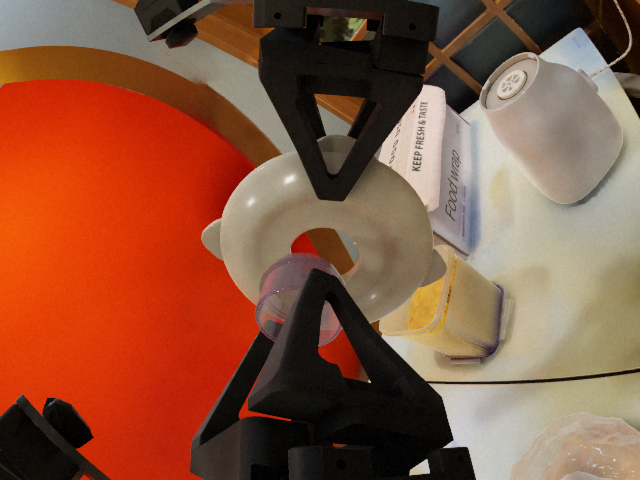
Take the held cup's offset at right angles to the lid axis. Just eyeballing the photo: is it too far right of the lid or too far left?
It's too far left.

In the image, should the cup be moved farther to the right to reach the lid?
Yes

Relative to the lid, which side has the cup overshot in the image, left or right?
Left

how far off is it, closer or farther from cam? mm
closer, 4.1 mm

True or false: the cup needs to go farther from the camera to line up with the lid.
True

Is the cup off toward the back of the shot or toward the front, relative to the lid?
Toward the front
